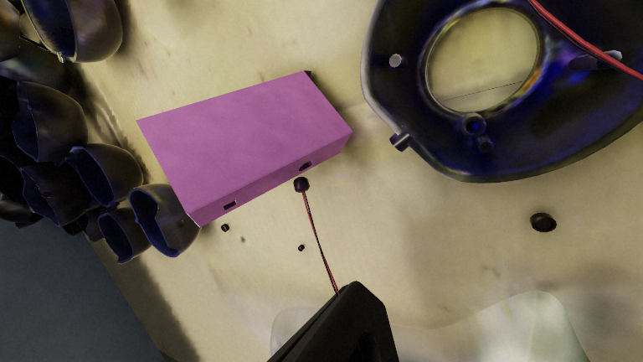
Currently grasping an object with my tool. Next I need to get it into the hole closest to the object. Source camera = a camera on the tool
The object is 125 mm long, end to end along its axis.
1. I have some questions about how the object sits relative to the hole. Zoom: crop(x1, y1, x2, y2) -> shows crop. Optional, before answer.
crop(270, 140, 380, 250)
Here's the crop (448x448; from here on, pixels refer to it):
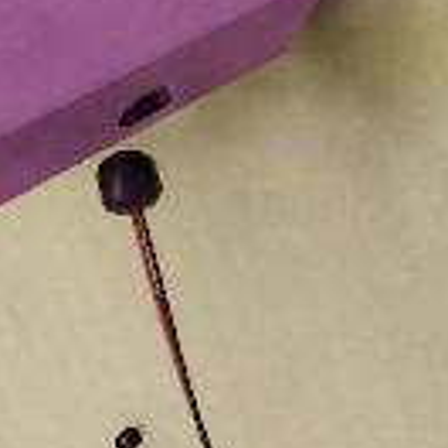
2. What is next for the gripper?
Swing the object's tail end 15 deg to the right and 12 deg further from the camera, pivoting on its leading end. Move the object 5.5 mm to the right and 1.3 mm further from the camera. Then slide it straight in.
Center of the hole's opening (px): (149, 104)
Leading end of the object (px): (123, 160)
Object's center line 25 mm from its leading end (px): (198, 394)
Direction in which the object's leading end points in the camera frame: [-0.31, -0.86, 0.40]
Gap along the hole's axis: 3.7 mm
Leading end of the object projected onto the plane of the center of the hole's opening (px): (104, 132)
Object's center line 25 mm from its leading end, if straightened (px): (266, 364)
